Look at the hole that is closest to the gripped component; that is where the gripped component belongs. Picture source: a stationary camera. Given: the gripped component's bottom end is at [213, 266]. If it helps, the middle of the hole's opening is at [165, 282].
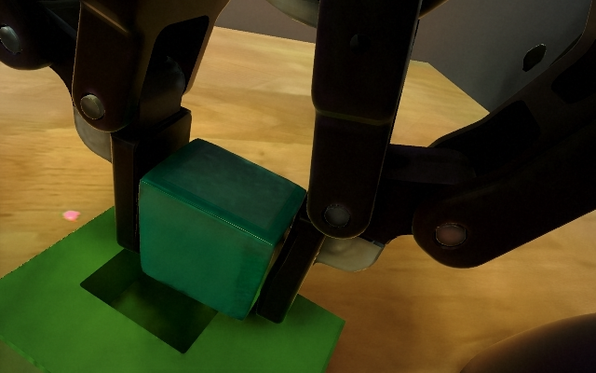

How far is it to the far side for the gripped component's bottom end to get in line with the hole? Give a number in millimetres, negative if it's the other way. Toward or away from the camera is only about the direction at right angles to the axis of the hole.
-4.0
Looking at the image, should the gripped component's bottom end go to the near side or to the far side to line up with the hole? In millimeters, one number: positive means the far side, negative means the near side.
-4.0
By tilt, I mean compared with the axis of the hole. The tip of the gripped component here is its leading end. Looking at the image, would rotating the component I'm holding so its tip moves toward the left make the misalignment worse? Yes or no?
Yes
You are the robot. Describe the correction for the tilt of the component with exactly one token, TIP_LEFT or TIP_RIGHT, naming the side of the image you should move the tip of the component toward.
TIP_RIGHT
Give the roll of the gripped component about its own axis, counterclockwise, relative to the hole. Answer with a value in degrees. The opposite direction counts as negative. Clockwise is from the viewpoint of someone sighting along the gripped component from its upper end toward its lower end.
6.0
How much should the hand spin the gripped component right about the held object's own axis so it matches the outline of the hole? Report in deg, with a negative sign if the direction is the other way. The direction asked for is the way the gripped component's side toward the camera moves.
-6.0
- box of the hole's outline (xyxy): [77, 226, 243, 355]
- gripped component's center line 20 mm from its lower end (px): [223, 220]
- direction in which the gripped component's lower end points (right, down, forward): [-0.29, 0.74, 0.61]
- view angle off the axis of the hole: 34.7°
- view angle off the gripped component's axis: 36.4°
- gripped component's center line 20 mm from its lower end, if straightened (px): [220, 219]
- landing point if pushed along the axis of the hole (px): [212, 271]
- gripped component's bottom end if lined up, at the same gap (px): [165, 277]
